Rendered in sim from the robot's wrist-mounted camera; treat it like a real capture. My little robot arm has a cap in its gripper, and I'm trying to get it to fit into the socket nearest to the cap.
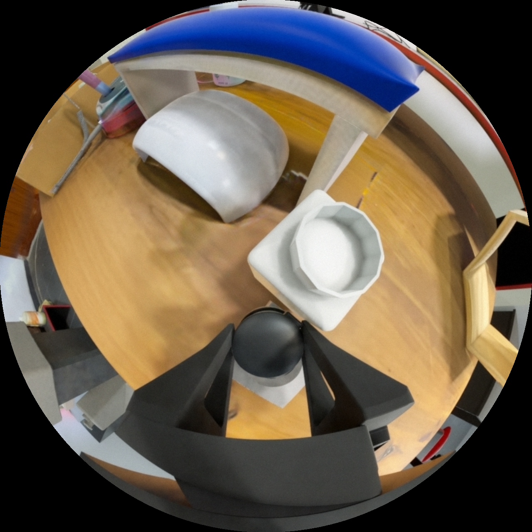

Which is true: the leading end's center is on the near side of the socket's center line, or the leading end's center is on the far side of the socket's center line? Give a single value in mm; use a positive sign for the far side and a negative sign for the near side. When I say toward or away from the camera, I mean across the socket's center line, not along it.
-26
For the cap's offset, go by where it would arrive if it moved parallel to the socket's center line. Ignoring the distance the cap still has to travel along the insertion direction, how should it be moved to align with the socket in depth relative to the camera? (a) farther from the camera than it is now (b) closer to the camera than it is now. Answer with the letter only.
a
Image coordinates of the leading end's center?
(267, 334)
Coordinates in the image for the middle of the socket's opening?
(274, 363)
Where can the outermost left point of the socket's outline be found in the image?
(245, 368)
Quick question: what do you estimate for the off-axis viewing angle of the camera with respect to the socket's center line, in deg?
23
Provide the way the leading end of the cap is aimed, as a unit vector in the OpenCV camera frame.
[-0.04, 0.14, 0.99]
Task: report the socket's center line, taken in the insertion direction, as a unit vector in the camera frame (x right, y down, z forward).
[-0.04, 0.13, 0.99]
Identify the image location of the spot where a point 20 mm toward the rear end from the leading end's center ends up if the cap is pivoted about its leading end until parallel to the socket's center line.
(269, 341)
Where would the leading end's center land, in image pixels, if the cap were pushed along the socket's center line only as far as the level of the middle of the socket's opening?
(267, 333)
